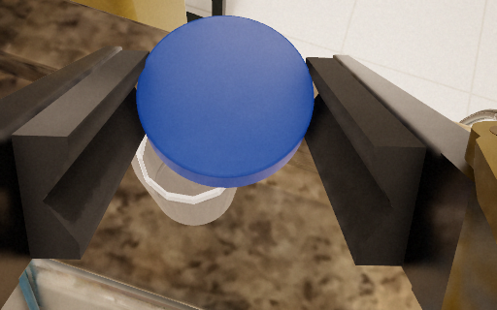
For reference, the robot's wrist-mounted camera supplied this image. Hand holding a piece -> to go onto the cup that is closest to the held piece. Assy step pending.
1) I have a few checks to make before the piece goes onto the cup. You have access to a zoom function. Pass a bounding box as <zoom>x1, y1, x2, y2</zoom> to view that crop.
<zoom>110, 0, 400, 290</zoom>
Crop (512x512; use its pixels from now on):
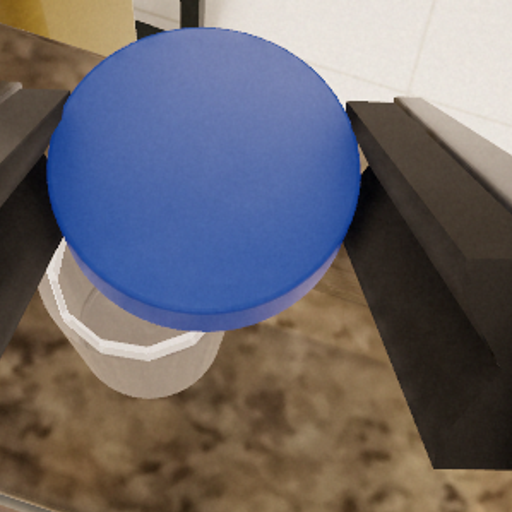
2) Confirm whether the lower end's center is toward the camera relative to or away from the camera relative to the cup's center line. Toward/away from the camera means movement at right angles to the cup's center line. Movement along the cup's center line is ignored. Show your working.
Lower end at x=205, y=189, cup at x=141, y=262
Gap along the axis ≈ 49.0 mm
Pushed straight on, it lands at x=199, y=286
Its miss has a component of 27.0 px toward the camera
Scale that way ≈ 4.45 px/mm
Offset = 27.0 / 4.45 = 6.1 mm
Final answer: toward
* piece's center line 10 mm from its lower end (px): x=205, y=162
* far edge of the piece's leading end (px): x=196, y=61
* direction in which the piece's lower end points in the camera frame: [-0.05, 0.30, 0.95]
